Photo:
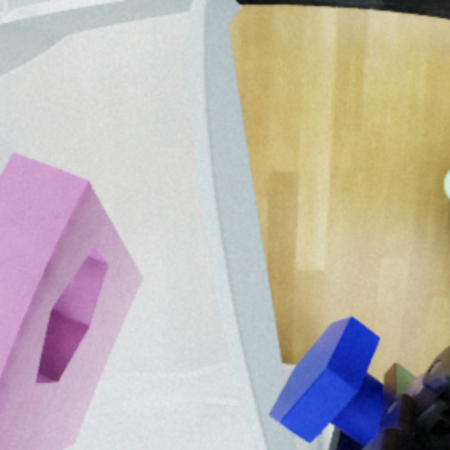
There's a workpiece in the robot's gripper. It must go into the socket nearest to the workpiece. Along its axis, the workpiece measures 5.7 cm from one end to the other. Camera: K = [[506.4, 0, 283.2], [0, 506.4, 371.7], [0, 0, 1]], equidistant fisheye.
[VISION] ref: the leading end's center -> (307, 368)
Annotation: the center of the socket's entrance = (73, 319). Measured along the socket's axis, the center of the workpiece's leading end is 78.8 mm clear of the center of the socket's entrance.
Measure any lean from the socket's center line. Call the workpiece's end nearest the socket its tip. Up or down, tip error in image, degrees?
Up 12°
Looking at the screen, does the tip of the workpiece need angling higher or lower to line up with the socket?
Lower
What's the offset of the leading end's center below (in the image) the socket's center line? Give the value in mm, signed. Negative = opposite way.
-16.0
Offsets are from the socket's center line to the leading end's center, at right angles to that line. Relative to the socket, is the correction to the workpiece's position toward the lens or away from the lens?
Toward the lens
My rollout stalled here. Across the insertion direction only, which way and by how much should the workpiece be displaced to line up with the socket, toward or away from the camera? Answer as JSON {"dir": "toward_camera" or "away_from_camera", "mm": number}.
{"dir": "toward_camera", "mm": 14.2}
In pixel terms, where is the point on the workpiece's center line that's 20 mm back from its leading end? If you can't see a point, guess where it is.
(351, 399)
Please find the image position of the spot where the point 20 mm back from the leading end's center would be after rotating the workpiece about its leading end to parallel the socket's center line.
(357, 389)
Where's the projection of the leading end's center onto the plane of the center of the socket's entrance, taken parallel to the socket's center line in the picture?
(102, 279)
